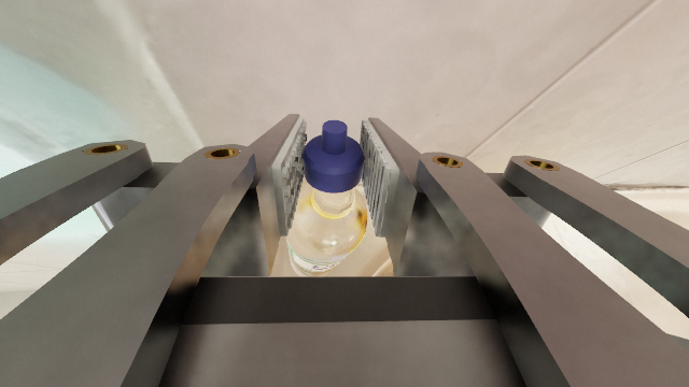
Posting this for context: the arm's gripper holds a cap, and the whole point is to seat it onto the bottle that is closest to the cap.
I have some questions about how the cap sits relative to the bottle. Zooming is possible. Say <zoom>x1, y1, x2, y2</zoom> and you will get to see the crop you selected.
<zoom>250, 90, 400, 240</zoom>
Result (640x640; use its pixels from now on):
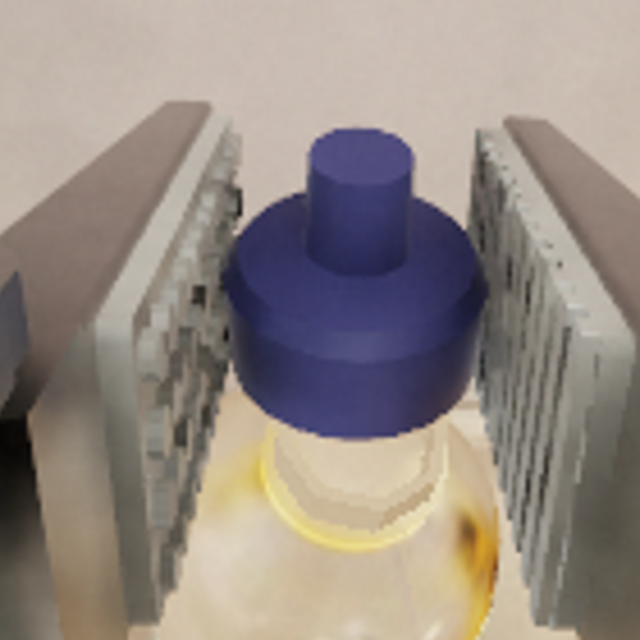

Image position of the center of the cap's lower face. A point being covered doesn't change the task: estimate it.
[354, 349]

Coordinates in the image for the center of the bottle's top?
[365, 428]

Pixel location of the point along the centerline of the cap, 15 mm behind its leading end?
[358, 224]

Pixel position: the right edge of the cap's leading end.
[476, 370]

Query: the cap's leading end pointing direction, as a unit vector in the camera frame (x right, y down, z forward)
[-0.06, 0.67, 0.74]

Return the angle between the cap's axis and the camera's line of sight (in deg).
47

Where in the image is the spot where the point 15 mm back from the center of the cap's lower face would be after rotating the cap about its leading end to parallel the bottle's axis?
[377, 262]

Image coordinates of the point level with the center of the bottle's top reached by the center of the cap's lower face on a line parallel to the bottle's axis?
[340, 401]

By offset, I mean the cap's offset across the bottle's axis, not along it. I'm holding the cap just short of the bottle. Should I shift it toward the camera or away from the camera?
I should shift it toward the camera.

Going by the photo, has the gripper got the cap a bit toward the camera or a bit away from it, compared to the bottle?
A bit away from the camera, 2.3 mm.

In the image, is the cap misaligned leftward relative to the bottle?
Yes

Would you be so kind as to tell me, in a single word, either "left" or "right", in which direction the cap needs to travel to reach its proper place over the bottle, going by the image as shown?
right

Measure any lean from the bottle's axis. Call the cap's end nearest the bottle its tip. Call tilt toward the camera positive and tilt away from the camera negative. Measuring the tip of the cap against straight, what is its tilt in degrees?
+15°

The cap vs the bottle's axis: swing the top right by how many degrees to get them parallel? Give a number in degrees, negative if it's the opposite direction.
10

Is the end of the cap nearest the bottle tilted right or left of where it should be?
right
